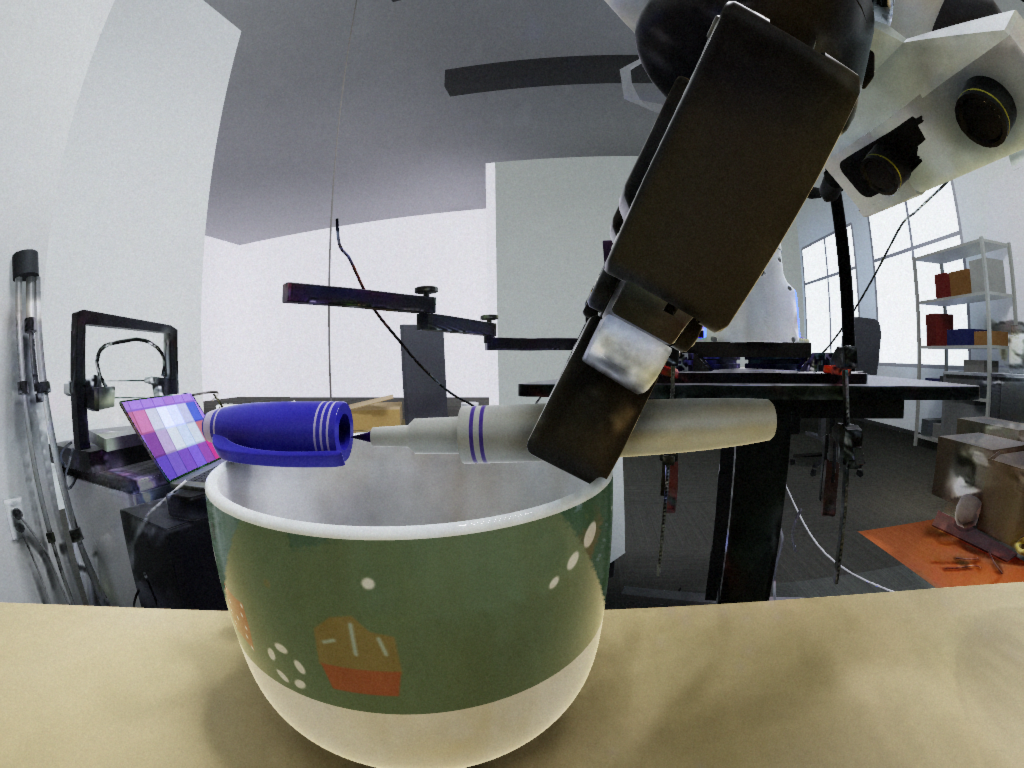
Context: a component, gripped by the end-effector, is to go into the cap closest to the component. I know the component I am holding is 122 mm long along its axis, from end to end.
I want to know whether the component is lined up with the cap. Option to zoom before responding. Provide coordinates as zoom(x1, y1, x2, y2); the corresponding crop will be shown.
zoom(320, 400, 430, 510)
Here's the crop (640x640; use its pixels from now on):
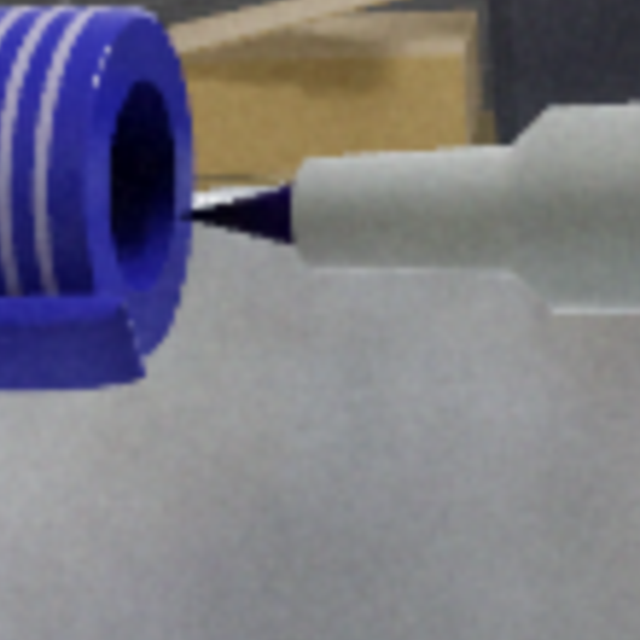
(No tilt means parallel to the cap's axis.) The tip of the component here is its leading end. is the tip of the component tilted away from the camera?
yes
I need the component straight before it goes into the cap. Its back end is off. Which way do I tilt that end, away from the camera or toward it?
Away from the camera.
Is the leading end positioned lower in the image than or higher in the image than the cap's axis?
Lower
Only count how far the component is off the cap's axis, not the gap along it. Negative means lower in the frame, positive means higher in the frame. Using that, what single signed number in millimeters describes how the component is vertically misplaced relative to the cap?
-1.5 mm
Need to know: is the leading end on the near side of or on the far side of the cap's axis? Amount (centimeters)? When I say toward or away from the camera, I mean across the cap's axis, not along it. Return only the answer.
Near side, 0.04 cm
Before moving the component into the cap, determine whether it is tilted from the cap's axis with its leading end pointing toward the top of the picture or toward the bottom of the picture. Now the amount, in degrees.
Down, 2.1°
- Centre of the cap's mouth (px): (143, 186)
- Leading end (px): (172, 215)
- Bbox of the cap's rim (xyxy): [108, 80, 175, 293]
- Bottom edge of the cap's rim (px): (141, 293)
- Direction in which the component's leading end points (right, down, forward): [-0.99, 0.05, 0.11]
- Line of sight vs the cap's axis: 71.3°
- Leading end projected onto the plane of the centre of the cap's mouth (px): (140, 214)
